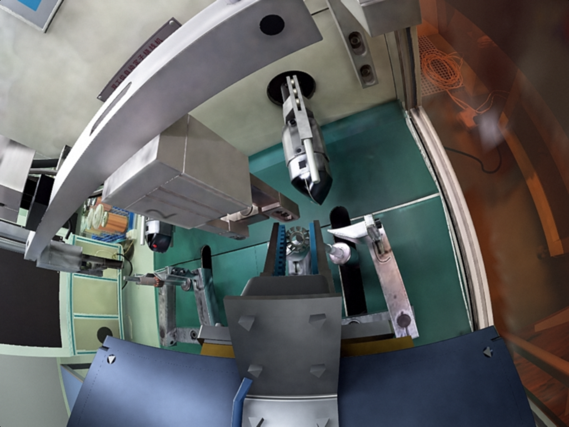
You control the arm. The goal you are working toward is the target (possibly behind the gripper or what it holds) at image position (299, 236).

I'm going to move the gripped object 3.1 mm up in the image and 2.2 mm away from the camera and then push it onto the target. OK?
No. Swing the gripped object's rear end 7 deg down in the image and 21 deg away from the camera, pivoting on its leading end. Then make that move, and guide it straight on.

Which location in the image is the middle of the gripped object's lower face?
[297, 240]

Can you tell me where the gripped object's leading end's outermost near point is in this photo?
[308, 245]

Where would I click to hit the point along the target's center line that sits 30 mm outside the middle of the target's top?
[280, 229]

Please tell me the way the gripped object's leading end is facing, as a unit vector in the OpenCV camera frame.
[0.08, 0.25, 0.96]

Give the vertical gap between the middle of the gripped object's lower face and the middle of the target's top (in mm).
5.0

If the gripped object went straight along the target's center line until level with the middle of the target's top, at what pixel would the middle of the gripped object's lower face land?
[300, 241]
